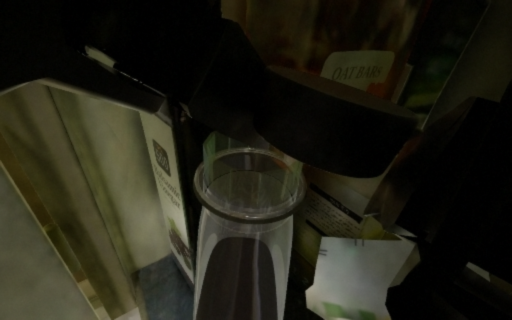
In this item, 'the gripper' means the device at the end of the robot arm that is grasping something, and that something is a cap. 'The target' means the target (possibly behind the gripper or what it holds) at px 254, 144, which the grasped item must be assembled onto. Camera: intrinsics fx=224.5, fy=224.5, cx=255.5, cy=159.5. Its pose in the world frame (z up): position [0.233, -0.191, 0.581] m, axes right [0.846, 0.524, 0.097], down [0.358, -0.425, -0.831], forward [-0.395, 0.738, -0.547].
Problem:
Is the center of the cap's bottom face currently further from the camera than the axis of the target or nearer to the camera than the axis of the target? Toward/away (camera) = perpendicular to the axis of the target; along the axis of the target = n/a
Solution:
Nearer
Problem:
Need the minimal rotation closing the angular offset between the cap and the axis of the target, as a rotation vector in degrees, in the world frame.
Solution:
[9, -5, 0]
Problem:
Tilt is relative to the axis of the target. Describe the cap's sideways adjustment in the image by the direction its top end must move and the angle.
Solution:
Left, 8.2°
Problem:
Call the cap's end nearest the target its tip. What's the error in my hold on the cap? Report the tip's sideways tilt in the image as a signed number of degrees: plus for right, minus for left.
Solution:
-8.2°
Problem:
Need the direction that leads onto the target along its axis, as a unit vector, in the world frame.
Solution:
[0.00, 0.00, -1.00]
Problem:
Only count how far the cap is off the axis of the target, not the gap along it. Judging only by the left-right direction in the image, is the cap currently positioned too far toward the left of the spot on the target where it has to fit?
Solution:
No
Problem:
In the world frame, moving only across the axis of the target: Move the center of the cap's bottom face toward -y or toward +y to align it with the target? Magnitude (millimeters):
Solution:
2.6 mm -y
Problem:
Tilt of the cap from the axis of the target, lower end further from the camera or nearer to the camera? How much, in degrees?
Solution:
6.9° nearer
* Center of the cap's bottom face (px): (316, 140)
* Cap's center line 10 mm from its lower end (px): (330, 107)
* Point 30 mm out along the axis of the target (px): (265, 42)
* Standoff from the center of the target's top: 7.3 mm
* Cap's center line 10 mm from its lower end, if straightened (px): (325, 107)
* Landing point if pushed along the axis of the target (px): (310, 161)
